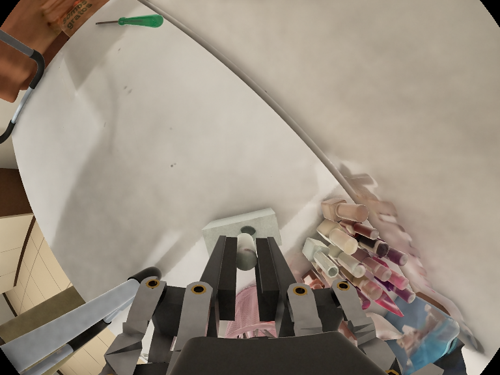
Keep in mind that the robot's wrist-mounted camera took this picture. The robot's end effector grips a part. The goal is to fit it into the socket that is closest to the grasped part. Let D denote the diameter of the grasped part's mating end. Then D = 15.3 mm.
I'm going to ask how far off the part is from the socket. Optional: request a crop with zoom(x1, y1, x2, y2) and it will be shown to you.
zoom(200, 190, 300, 290)
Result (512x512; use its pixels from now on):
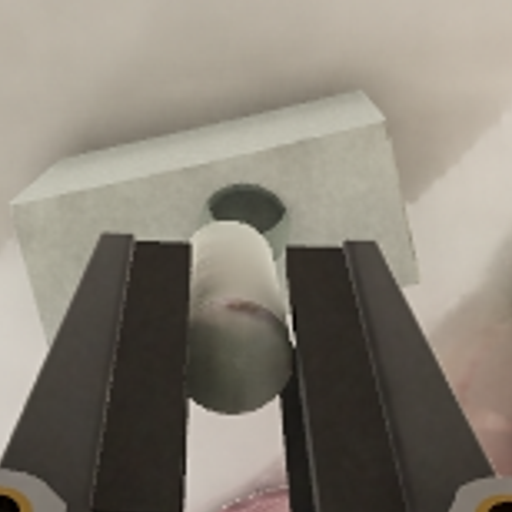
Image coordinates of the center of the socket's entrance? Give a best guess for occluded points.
(244, 228)
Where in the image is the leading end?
(227, 263)
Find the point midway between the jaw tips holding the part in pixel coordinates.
(236, 323)
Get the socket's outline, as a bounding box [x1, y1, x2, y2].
[197, 183, 290, 272]
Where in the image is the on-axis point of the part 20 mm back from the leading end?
(232, 296)
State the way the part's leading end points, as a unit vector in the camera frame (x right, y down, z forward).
[-0.06, 0.02, 1.00]
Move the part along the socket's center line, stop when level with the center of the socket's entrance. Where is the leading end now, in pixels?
(232, 229)
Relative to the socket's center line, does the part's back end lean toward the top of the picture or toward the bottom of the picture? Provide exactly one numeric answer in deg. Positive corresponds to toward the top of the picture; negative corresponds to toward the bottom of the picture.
1
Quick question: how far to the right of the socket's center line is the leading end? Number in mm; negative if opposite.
-2.1
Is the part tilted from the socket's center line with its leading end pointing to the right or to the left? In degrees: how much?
4° left
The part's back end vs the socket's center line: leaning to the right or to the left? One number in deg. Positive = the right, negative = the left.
4
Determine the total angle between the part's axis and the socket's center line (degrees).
4
